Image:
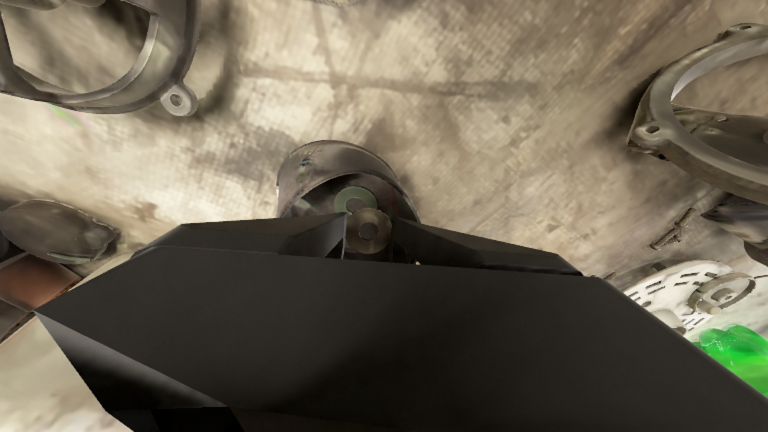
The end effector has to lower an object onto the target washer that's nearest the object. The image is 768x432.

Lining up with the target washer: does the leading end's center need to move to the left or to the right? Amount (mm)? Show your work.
Leading end at [368, 230], target washer at [356, 206]
Gap along the axis ≈ 26.6 mm
Pushed straight on, it lands at [368, 203]
Its miss has a component of 12.0 px to the right
Scale that way ≈ 1.69 px/mm
Offset = 12.0 / 1.69 = 7.1 mm
So: left, 7.1 mm

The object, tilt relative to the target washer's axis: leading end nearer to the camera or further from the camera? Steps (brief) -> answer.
If it were straight, the object would be seen about 37° from end-on
It's seen about 18° from end-on
Its back end leans 37 - 18 = 19° nearer to the camera, so its leading end points further from the camera
So: further

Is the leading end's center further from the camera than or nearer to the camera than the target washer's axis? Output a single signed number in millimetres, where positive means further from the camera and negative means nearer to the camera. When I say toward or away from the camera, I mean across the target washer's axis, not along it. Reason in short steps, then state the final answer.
Leading end at [368, 230], target washer at [356, 206]
Gap along the axis ≈ 26.6 mm
Pushed straight on, it lands at [368, 203]
Its miss has a component of 3.6 px nearer to the camera
Scale that way ≈ 1.45 px/mm
Offset = 3.6 / 1.45 = 2.5 mm
So: -2.5
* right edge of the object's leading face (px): [392, 231]
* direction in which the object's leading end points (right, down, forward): [-0.08, -0.24, 0.97]
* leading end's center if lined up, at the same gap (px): [354, 234]
